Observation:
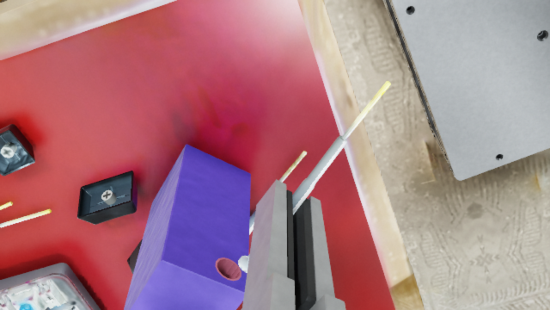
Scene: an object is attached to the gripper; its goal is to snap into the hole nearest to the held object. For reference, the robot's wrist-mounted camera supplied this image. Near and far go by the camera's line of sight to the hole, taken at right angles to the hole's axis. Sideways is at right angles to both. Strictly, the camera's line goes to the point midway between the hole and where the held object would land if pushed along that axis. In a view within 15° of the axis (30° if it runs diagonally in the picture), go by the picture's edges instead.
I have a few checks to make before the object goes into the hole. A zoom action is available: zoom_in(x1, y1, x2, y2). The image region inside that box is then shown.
zoom_in(190, 210, 290, 310)
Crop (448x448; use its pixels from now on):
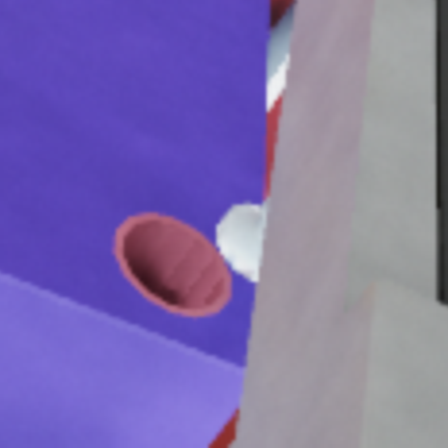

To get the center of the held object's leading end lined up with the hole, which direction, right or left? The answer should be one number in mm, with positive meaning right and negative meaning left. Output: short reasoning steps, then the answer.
Leading end at (251, 253), hole at (173, 264)
Gap along the axis ≈ 3.1 mm
Pushed straight in, it lands at (233, 277)
Its miss has a component of 56.9 px right
Scale that way ≈ 12.31 px/mm
Offset = 56.9 / 12.31 = 4.6 mm
Final answer: -4.6

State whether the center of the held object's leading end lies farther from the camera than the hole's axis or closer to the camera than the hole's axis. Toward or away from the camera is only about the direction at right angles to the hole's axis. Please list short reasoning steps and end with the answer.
Leading end at (251, 253), hole at (173, 264)
Gap along the axis ≈ 3.1 mm
Pushed straight in, it lands at (233, 277)
Its miss has a component of 25.3 px farther from the camera
Scale that way ≈ 7.8 px/mm
Offset = 25.3 / 7.8 = 3.2 mm
Final answer: farther
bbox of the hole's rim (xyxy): [123, 220, 222, 309]
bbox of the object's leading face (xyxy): [214, 219, 289, 288]
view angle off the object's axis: 54°
